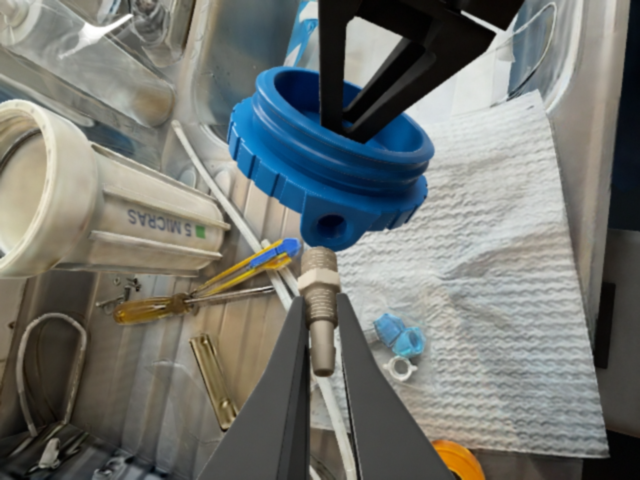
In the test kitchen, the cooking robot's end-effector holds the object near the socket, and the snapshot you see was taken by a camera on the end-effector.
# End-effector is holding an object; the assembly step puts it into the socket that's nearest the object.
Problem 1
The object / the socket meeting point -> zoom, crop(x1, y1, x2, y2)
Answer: crop(180, 140, 460, 420)
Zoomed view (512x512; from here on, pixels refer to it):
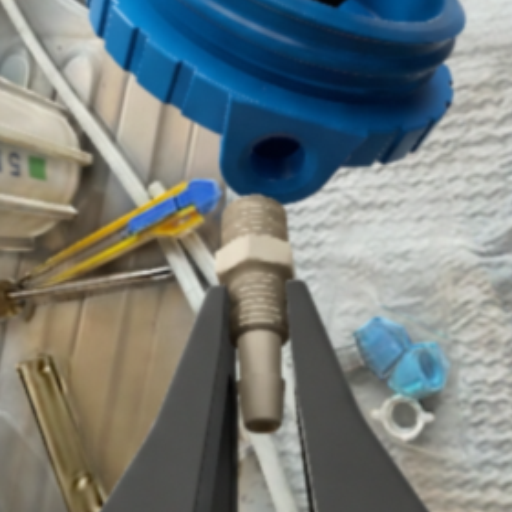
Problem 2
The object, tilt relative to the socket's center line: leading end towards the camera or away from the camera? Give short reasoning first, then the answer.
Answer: If it were straight, the object would be seen about 44° from end-on
It's seen about 49° from end-on
Its back end leans 49 - 44 = 5° away from the camera, so its leading end points towards the camera
Answer: towards
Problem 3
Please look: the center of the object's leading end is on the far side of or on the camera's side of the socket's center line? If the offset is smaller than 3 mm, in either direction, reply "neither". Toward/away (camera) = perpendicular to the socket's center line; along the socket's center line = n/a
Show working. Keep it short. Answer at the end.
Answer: Leading end at (254, 215), socket at (278, 164)
Gap along the axis ≈ 22.5 mm
Pushed straight in, it lands at (251, 147)
Its miss has a component of 18.5 px towards the camera
Scale that way ≈ 3.3 px/mm
Offset = 18.5 / 3.3 = 5.6 mm
Answer: camera's side
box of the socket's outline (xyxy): [241, 135, 314, 191]
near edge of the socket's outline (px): (276, 135)
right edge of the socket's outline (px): (314, 161)
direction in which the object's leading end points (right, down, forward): [-0.03, -0.72, 0.69]
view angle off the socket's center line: 40°
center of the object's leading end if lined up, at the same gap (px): (284, 231)
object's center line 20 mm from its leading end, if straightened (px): (257, 290)
